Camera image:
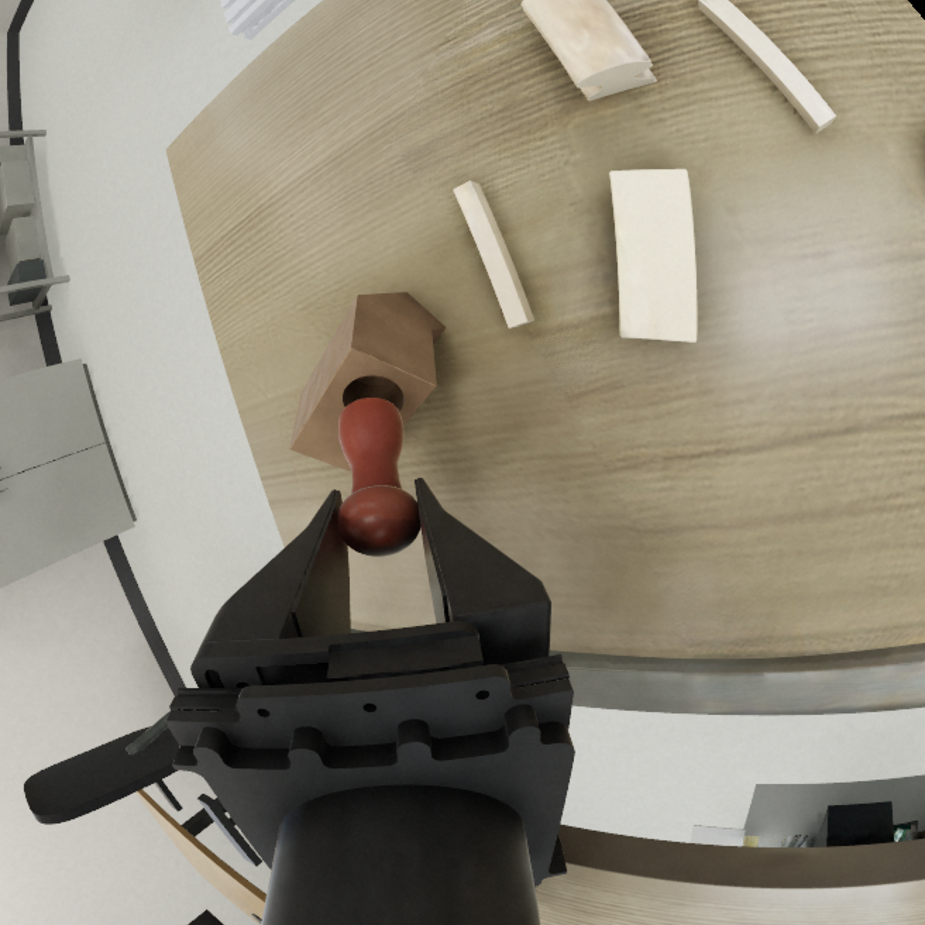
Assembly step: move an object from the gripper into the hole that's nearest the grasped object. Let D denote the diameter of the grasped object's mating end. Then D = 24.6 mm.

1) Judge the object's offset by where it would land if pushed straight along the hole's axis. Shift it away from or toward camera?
Away
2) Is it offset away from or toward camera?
Toward
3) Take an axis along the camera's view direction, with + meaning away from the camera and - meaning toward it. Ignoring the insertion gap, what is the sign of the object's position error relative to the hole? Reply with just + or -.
-
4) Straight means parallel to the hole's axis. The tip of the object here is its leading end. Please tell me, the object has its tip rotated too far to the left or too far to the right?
Too far to the left.
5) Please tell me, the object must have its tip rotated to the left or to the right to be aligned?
To the right.
